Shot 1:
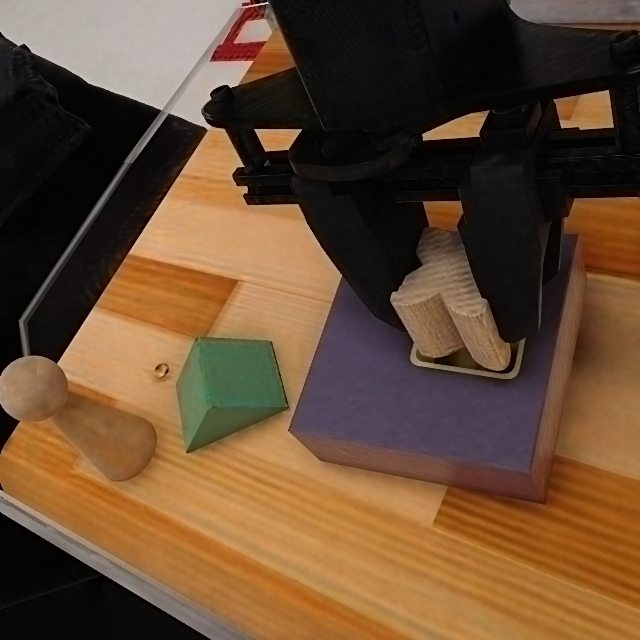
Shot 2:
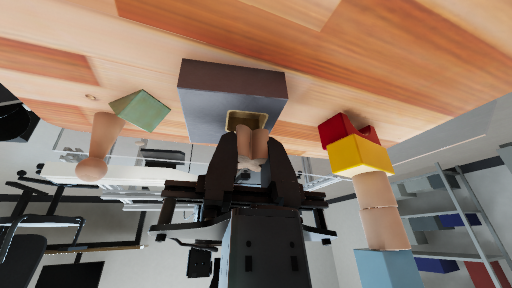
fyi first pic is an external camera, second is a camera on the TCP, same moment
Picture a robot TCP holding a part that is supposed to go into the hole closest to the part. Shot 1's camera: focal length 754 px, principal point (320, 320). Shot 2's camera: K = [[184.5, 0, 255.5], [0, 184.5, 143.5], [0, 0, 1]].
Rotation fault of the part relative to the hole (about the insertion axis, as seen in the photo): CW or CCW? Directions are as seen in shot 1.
CW
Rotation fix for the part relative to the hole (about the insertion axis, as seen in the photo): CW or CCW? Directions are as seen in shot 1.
CCW
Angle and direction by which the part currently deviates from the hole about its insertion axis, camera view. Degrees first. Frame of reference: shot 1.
5° clockwise
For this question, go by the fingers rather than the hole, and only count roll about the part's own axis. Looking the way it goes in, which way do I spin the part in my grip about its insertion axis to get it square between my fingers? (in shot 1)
Counterclockwise
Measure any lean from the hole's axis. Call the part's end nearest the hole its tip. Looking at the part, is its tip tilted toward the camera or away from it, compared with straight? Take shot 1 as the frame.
toward
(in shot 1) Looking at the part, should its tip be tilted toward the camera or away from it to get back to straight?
away
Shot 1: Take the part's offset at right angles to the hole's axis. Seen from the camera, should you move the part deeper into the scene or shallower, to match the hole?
Deeper
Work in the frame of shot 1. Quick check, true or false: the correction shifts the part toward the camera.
False
